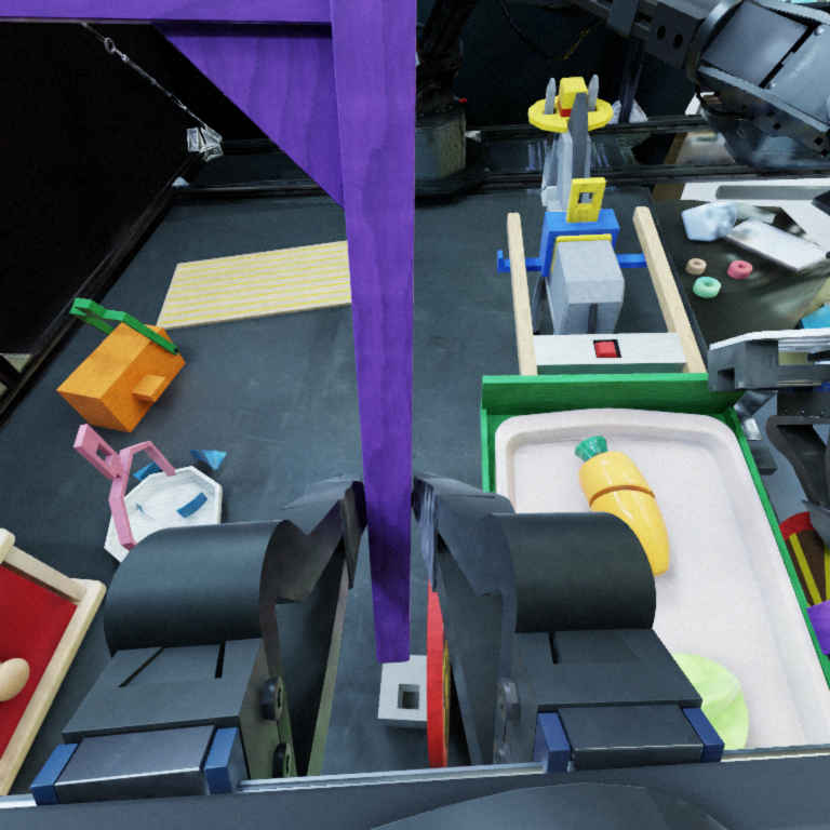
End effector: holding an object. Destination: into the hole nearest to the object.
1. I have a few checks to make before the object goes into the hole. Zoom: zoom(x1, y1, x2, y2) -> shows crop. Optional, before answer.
zoom(290, 570, 480, 760)
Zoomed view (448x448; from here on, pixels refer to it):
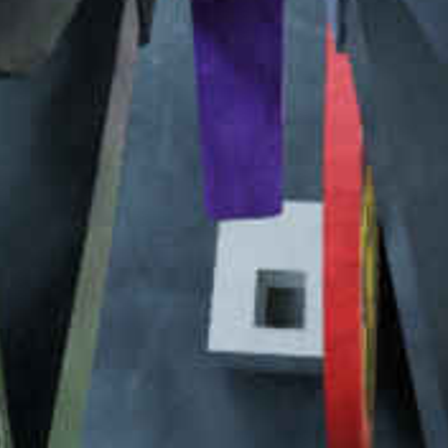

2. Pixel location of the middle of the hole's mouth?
(280, 298)

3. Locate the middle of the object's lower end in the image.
(243, 192)

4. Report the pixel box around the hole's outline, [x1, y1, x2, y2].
[252, 268, 307, 329]

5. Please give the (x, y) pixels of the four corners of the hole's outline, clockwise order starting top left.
(256, 268), (307, 271), (304, 329), (252, 326)

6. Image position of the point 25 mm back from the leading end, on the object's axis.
(241, 106)

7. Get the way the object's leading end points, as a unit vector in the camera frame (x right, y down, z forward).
[-0.01, 0.80, 0.60]

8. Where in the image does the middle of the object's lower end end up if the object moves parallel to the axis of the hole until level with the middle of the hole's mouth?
(306, 323)

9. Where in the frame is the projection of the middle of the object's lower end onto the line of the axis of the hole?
(203, 156)

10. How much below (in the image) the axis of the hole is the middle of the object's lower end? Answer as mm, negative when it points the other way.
+5.5

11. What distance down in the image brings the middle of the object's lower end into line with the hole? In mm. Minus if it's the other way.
-5.5

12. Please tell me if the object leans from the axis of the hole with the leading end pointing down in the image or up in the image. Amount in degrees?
14 degrees down

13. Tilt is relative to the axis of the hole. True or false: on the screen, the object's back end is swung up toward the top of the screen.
True

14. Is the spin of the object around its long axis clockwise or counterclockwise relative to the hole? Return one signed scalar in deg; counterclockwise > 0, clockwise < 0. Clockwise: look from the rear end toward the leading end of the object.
+8

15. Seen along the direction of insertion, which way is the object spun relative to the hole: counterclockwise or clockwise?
It's spun counterclockwise.

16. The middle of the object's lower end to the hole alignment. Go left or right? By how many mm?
6.8 mm left

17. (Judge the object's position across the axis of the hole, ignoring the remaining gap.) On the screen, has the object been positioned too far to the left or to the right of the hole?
It has been positioned too far to the right.

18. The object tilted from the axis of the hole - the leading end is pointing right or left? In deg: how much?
5 degrees left
